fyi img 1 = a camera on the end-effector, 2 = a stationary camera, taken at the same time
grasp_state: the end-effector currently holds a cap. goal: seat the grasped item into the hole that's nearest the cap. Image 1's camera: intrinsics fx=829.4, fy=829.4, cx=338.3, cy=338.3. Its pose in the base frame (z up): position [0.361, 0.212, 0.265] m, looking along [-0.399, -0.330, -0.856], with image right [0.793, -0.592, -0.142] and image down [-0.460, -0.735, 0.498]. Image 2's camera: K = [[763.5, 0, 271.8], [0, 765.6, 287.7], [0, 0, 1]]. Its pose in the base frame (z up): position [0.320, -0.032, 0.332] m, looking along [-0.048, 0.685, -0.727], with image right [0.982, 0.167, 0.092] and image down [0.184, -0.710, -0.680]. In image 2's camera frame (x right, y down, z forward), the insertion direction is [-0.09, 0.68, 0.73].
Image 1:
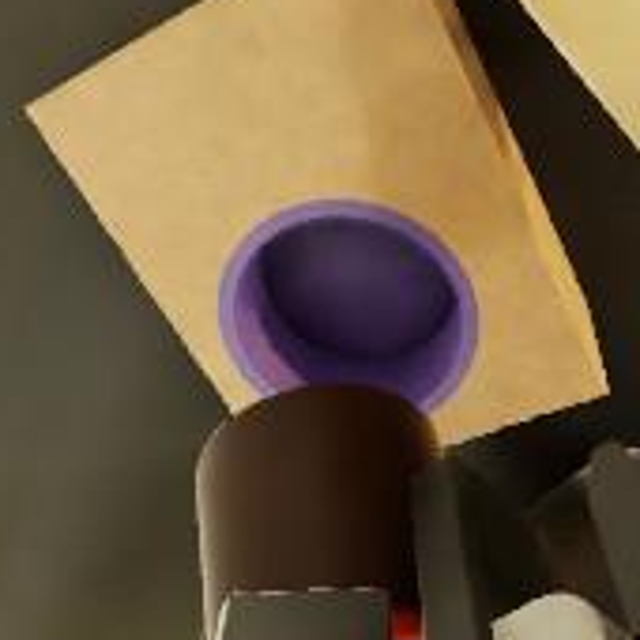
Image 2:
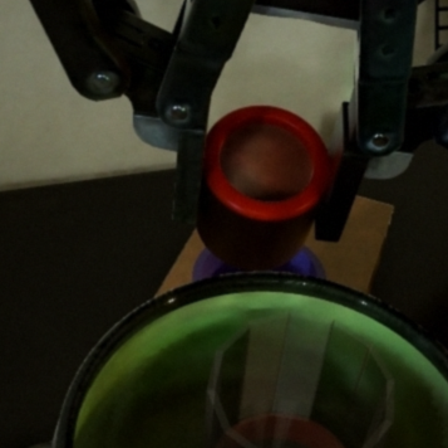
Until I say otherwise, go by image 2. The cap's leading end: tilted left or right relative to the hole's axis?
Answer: Left
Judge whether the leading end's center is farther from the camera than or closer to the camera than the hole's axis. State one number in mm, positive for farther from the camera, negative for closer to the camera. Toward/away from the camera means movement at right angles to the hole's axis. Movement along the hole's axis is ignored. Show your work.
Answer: Image 2: leading end at (252, 217), hole at (259, 276)
Image 1: leading end at (320, 469), hole at (345, 325)
Let g be the gap along the axis, d the offset away from image 2's camera, and s the offset to the right in image 2
s ≈ -4.6 mm
In image 2 it looks 19.0 mm out along the axis: 0.7 g + 0.72 d + 0.01 s = 19.0
In image 1 it looks 22.9 mm out along the axis: 0.5 g - 0.48 d - 0.72 s = 22.9
Solving: g = 33.4 mm, d = -6.0 mm
=> -6.0
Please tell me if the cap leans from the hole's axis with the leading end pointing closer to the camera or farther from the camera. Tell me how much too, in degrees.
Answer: 20° farther
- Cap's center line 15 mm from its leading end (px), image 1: (336, 550)
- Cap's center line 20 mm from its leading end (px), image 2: (261, 186)
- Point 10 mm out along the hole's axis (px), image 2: (261, 257)
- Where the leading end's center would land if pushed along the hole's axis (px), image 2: (245, 286)
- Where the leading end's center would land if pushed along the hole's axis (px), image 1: (348, 359)
